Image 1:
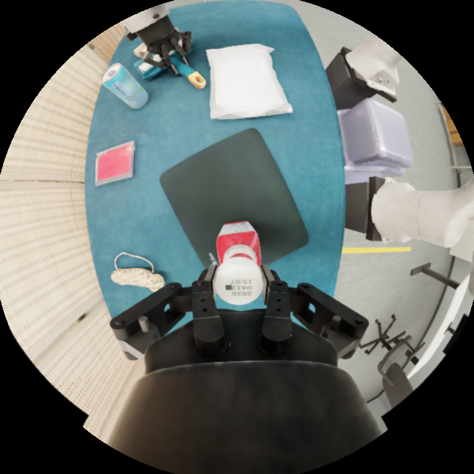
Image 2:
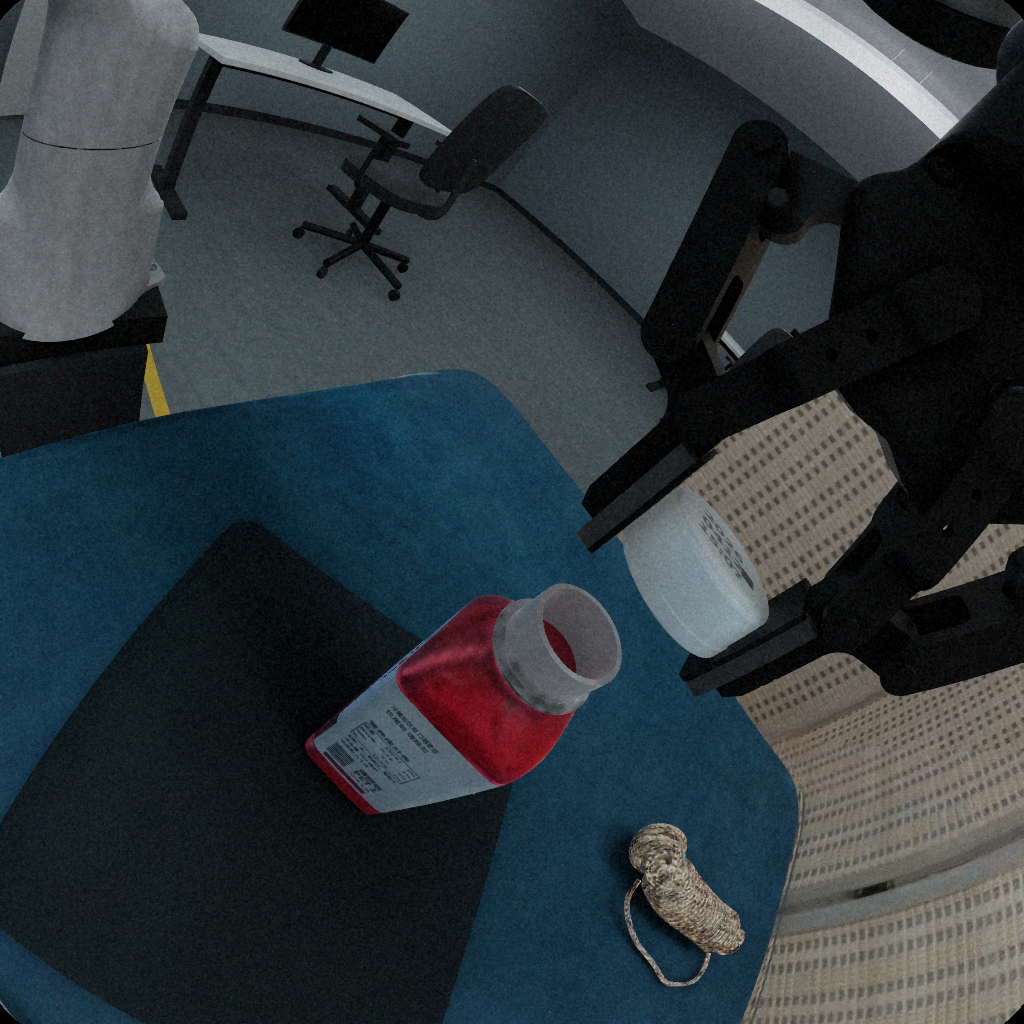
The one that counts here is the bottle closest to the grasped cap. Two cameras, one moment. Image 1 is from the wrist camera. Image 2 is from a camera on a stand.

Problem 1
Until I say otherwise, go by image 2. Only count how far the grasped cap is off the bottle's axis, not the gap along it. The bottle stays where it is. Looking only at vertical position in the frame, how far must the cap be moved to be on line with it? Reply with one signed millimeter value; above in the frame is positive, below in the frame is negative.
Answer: +3.0 mm
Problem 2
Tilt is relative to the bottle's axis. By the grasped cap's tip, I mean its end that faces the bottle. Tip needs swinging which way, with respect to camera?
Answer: Away from the camera.
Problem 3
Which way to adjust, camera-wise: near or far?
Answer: Far.
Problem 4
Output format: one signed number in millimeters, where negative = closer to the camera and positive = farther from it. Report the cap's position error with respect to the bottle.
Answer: -2.4
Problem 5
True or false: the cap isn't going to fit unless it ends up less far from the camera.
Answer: False
